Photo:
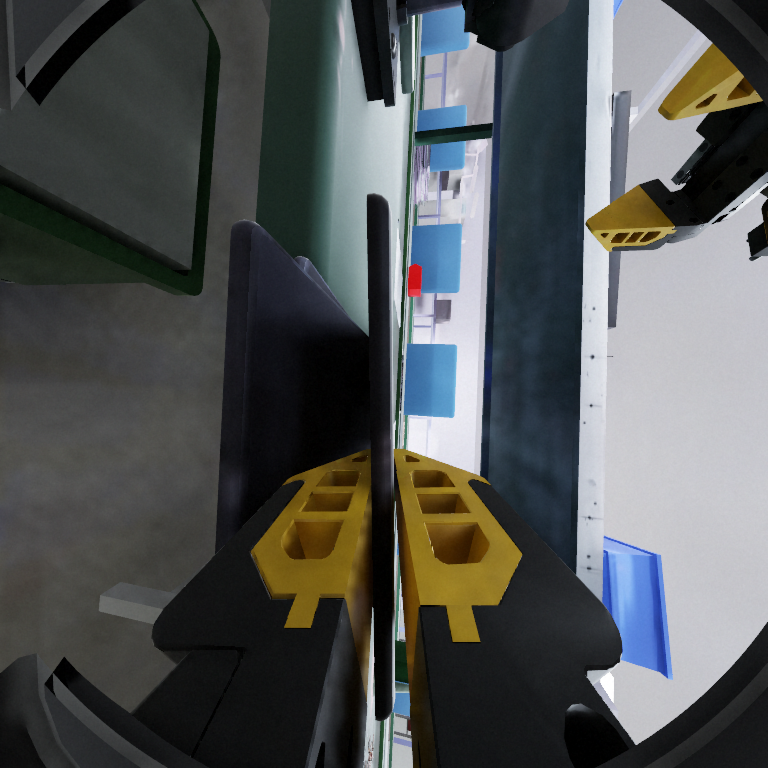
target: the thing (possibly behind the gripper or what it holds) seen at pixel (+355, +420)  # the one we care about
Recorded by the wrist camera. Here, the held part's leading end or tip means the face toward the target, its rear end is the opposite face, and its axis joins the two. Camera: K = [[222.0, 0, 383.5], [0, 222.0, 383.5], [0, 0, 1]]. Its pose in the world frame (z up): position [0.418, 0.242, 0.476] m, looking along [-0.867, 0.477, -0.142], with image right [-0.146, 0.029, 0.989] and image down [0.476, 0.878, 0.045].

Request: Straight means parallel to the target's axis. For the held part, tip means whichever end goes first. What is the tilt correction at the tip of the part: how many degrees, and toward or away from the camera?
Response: 7° away from the camera

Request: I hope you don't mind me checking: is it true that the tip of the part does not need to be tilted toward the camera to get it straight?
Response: Yes

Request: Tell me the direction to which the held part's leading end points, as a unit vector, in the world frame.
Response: [0.14, -0.02, -0.99]

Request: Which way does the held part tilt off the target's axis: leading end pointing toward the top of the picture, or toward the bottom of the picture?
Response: down

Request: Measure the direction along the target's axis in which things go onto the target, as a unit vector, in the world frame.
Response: [0.00, 0.00, -1.00]

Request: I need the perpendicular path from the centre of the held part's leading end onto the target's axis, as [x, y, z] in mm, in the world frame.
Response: [7.1, 10.4, 0.0]

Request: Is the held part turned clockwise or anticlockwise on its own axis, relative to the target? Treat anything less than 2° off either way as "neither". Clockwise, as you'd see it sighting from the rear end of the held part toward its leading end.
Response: anticlockwise

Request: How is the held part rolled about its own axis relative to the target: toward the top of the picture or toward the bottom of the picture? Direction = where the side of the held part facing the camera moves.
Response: down

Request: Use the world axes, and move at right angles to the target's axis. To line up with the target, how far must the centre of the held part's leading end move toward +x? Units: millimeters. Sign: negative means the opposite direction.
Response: 7.1

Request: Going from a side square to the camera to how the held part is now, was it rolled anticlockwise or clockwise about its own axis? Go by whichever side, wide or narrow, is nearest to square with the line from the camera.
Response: anticlockwise

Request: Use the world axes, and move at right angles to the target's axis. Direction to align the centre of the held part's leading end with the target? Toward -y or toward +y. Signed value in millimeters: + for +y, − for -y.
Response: 10.4

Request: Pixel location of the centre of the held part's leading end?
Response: (380, 406)

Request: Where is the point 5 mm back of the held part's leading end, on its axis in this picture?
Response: (386, 406)

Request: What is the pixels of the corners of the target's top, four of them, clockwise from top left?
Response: (257, 214), (381, 349), (376, 464), (230, 752)

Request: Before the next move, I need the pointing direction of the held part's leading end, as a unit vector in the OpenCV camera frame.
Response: [-1.00, 0.01, 0.01]

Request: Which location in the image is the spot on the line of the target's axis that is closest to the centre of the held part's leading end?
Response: (379, 422)

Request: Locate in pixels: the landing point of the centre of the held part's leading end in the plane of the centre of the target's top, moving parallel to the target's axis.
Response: (356, 404)

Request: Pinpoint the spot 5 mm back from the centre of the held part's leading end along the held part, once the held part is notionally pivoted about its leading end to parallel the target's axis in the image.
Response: (386, 406)

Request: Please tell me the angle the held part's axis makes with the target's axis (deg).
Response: 8°
